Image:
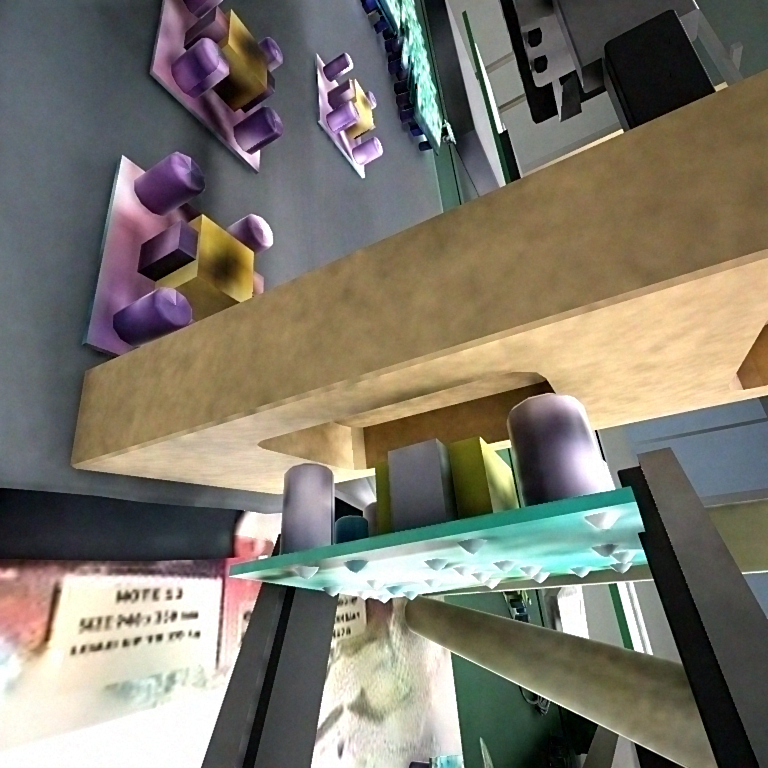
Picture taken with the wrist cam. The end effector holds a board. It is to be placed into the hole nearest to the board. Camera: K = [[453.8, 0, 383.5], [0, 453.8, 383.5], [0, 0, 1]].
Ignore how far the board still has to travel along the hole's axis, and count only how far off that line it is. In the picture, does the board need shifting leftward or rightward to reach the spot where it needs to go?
It needs shifting leftward.
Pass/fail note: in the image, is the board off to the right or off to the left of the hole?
Off to the right
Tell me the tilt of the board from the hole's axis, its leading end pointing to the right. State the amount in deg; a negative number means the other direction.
1
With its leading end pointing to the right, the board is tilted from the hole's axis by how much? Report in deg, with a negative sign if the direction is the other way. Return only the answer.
1
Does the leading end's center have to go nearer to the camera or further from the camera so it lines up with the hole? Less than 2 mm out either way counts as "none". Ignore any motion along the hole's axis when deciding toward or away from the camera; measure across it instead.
Further
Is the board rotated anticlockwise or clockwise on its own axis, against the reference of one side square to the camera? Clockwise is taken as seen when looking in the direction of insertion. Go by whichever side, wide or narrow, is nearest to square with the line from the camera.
Anticlockwise
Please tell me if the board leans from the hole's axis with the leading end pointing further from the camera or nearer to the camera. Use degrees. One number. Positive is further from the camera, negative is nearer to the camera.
10
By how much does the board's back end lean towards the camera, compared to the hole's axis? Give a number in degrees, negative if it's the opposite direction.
10
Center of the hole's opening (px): [420, 434]
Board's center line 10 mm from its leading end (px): [456, 525]
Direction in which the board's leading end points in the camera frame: [-0.06, -0.85, 0.53]
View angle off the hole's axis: 75°
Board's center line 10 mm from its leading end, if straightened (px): [457, 527]
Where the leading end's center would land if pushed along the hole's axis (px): [441, 423]
